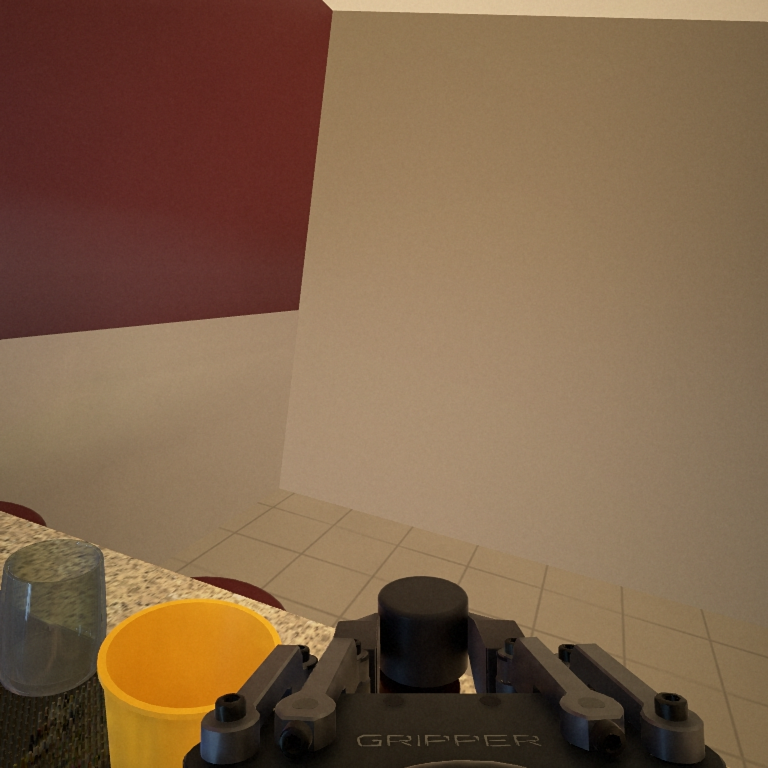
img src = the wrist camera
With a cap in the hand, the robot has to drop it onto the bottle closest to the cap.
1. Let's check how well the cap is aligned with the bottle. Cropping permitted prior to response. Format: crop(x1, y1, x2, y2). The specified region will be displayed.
crop(340, 540, 540, 740)
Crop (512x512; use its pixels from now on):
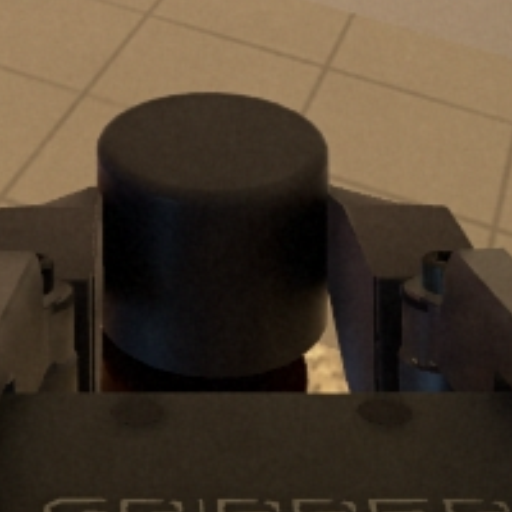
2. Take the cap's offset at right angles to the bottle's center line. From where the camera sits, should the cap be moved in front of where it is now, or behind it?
in front
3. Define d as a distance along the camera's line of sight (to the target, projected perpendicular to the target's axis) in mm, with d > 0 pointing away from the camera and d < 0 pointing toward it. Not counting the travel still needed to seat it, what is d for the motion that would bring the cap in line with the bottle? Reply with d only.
-4.7
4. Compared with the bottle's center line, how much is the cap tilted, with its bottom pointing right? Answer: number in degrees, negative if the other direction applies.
9
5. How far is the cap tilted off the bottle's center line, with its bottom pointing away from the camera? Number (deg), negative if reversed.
-4
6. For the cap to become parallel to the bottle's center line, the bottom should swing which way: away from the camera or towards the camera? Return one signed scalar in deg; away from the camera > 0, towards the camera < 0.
4
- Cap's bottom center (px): (212, 307)
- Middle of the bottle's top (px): (204, 350)
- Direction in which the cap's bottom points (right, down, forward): [0.01, 0.99, 0.13]
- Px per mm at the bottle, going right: 7.6
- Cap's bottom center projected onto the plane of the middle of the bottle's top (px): (208, 328)
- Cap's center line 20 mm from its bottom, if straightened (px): (235, 175)
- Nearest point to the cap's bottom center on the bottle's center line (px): (208, 329)
